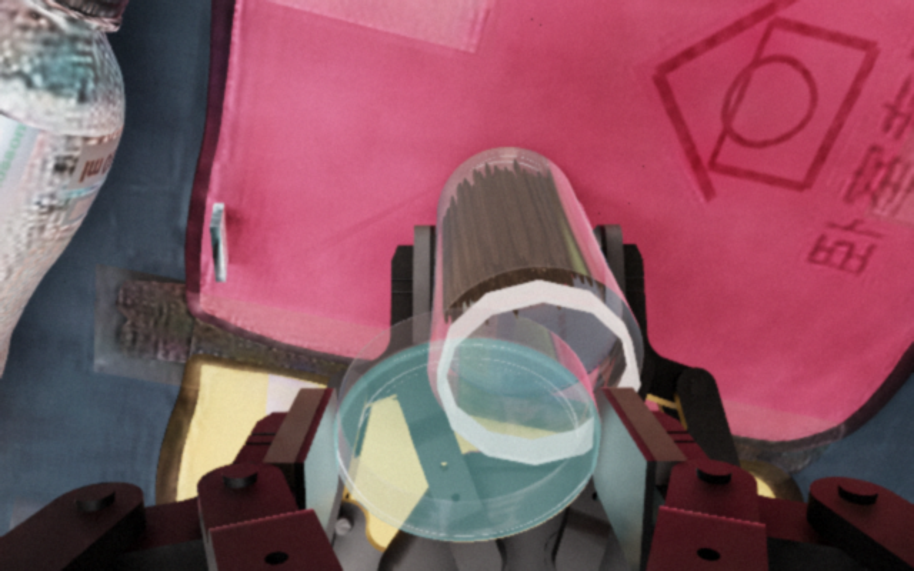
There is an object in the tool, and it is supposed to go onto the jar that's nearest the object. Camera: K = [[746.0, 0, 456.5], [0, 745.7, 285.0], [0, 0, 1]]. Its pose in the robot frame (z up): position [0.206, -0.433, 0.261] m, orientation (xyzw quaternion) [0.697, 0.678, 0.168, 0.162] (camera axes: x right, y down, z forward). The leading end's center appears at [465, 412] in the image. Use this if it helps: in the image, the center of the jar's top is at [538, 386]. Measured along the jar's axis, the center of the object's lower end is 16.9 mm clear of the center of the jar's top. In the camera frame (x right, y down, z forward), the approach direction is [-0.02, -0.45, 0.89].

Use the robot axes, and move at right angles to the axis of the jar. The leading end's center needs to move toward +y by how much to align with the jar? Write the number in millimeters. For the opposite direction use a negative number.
17.9
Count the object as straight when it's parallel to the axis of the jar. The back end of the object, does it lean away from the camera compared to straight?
Yes
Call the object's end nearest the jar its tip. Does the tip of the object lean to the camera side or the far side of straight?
It leans to the camera side, by 4°.
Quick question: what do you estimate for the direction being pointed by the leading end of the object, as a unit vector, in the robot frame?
[-0.07, 0.00, -1.00]
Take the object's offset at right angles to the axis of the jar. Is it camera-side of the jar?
Yes.
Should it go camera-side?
No.
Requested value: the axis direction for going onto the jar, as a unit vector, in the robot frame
[0.00, 0.00, -1.00]
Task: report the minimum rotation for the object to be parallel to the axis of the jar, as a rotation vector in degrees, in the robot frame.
[0, -4, 0]
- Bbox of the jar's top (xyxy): [439, 298, 638, 464]
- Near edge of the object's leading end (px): [448, 306]
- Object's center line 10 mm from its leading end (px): [466, 445]
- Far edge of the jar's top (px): [546, 464]
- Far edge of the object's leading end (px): [479, 501]
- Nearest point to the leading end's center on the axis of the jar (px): [547, 431]
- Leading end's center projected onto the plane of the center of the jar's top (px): [463, 369]
